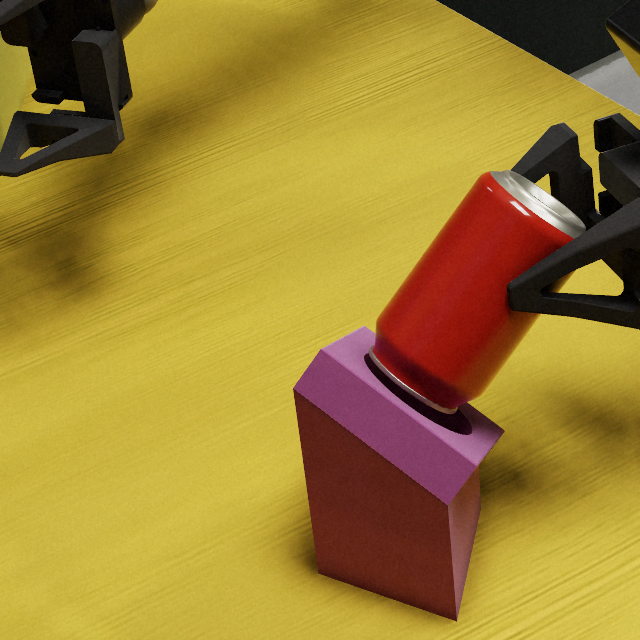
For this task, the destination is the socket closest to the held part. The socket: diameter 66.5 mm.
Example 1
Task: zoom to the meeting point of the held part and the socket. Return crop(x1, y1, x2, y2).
crop(270, 130, 600, 460)
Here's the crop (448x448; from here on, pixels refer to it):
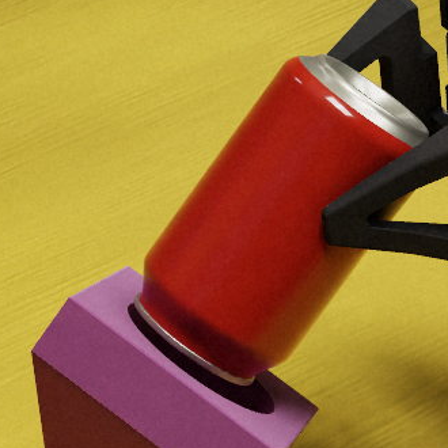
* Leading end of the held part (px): (191, 342)
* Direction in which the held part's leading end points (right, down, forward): [-0.56, 0.80, 0.22]
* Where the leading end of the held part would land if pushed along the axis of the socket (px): (188, 347)
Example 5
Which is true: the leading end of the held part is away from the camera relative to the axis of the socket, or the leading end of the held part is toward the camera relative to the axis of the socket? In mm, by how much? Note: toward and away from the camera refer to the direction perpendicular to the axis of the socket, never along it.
Away, 1.2 mm
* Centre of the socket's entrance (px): (201, 357)
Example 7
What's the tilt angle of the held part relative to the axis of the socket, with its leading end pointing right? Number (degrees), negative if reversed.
0
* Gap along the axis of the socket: 2.3 mm
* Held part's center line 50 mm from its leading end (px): (269, 234)
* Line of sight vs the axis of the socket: 77 degrees
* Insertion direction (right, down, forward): [-0.56, 0.80, 0.23]
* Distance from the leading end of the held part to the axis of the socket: 6.4 mm
